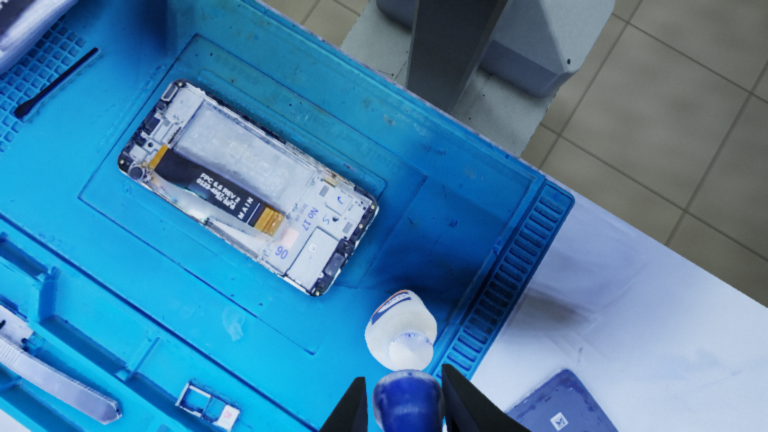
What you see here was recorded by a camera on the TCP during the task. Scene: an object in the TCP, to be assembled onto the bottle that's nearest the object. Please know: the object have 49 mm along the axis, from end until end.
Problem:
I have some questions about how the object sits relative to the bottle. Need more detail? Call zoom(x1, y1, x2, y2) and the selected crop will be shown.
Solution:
zoom(350, 282, 500, 432)
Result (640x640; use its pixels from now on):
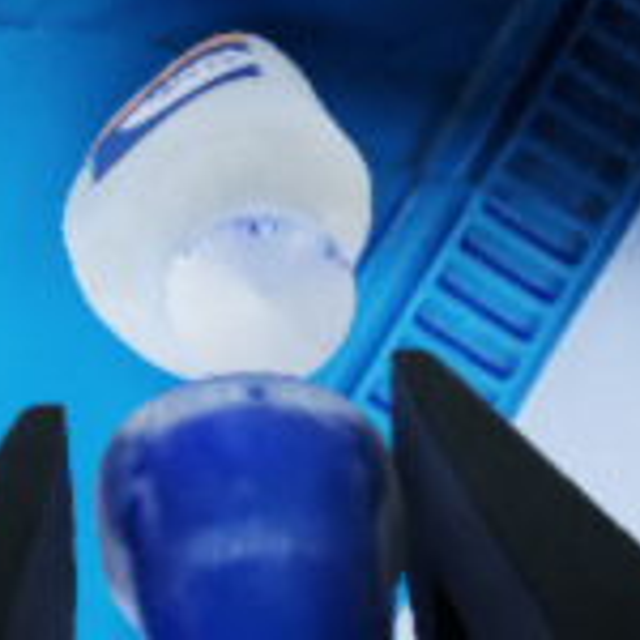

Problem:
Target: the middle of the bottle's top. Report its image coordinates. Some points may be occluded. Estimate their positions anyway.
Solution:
[260, 297]

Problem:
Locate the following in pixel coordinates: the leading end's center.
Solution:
[243, 485]

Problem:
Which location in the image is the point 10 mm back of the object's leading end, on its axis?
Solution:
[263, 602]

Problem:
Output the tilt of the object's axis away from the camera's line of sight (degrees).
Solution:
45

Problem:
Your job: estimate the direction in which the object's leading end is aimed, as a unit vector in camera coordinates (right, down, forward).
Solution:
[-0.06, -0.25, 0.97]

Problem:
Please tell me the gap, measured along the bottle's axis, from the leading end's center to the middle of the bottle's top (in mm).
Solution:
25.1

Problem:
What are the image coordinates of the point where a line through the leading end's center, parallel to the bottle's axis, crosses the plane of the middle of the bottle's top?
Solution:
[224, 357]

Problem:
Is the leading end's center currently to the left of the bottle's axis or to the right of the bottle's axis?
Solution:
Left

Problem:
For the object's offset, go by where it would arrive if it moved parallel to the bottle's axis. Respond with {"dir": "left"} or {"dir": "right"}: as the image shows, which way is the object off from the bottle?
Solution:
{"dir": "left"}

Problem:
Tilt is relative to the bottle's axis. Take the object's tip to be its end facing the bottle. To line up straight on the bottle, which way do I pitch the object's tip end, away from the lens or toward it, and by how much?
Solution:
Away from the lens, 20°

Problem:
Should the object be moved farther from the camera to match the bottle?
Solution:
No

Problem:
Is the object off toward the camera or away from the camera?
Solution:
away from the camera
